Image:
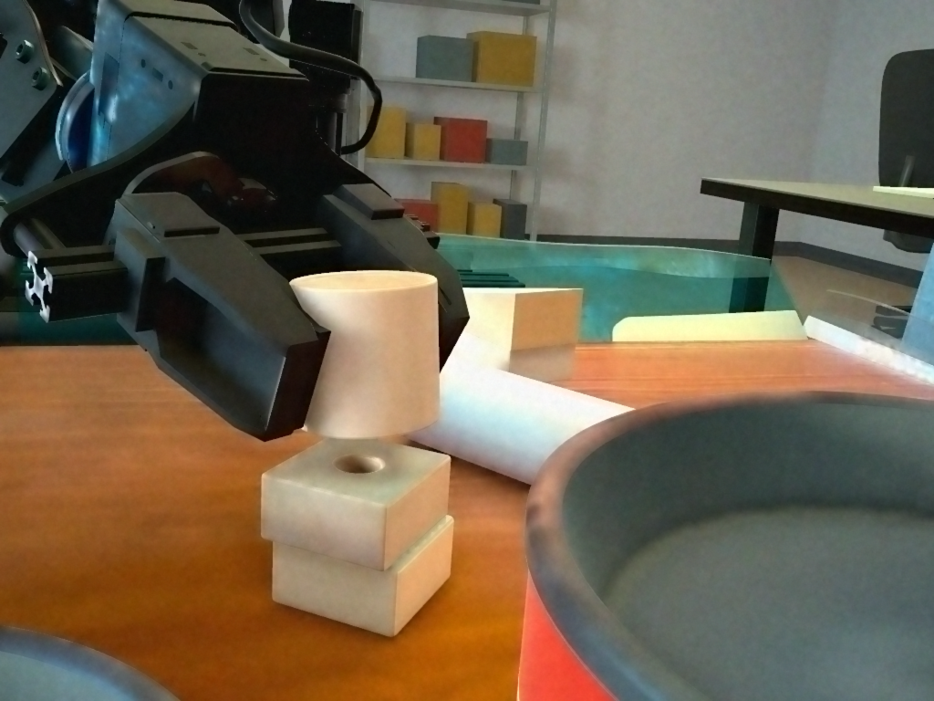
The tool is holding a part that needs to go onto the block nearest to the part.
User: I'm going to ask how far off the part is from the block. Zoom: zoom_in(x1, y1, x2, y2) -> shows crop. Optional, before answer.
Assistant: zoom_in(150, 170, 530, 550)
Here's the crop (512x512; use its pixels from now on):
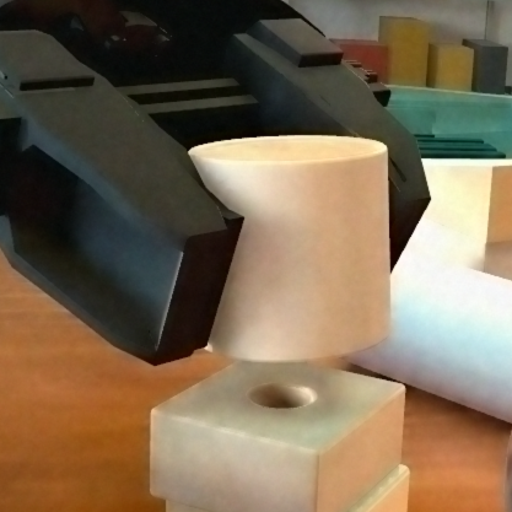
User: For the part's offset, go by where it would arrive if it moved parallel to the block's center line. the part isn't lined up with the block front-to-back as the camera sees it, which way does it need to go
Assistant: back, away from the camera
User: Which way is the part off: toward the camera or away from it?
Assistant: Toward the camera, 1.5 mm.
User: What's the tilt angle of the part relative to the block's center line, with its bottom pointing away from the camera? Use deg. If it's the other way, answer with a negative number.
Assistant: -3
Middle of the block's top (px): (283, 395)
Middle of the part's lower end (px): (295, 334)
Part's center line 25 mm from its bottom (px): (288, 175)
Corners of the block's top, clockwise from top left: (146, 409), (253, 349), (408, 383), (320, 452)
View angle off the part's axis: 74 deg
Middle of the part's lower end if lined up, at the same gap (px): (286, 331)
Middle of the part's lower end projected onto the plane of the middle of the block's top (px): (292, 399)
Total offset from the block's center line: 2.0 mm
